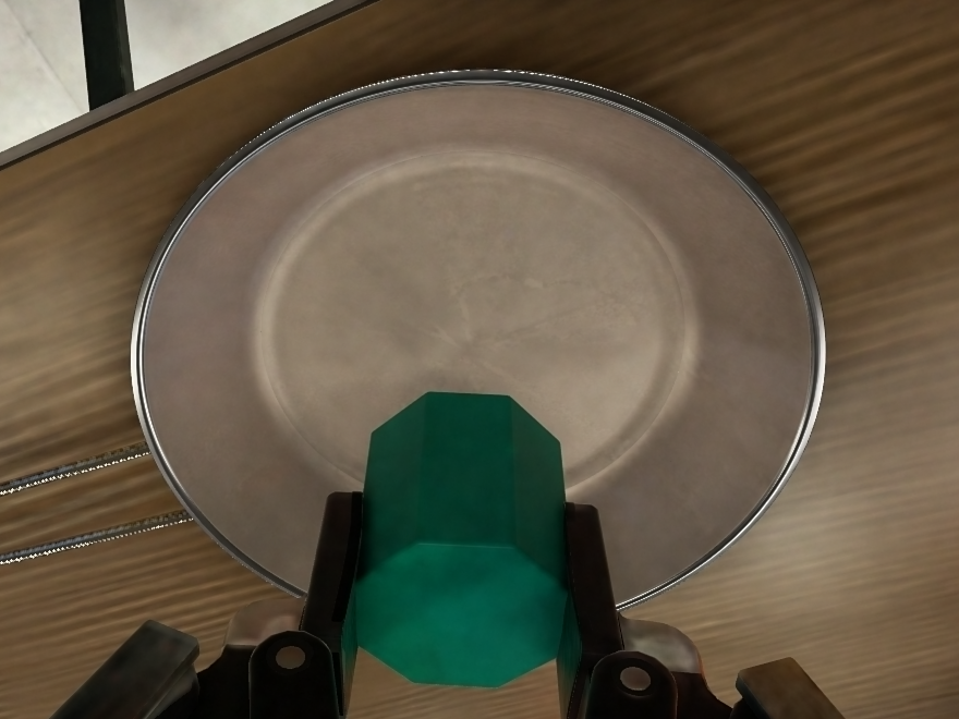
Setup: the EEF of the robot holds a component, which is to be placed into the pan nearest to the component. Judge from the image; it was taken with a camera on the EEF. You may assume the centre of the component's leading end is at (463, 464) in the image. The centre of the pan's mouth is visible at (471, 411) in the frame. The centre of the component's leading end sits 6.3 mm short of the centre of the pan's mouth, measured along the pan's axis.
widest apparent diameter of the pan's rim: 664 px
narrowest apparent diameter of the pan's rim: 538 px
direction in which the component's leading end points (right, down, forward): [0.06, -0.63, 0.78]
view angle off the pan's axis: 37°
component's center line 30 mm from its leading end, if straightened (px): (463, 574)
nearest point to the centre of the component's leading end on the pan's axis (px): (471, 430)
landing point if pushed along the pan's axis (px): (463, 445)
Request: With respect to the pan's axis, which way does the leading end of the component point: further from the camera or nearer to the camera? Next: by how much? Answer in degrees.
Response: nearer, 2°
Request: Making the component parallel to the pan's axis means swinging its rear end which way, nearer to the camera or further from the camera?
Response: nearer
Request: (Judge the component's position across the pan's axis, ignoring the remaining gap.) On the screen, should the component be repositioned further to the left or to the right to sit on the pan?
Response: It should be repositioned further to the right.
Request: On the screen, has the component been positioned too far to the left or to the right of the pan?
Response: It has been positioned too far to the left.
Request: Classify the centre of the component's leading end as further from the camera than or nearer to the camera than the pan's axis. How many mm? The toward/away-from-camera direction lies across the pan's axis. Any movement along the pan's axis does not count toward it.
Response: further, 9 mm
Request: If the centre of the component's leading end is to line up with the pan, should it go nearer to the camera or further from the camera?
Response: nearer
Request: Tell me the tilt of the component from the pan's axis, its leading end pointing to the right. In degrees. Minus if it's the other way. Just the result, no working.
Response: +1
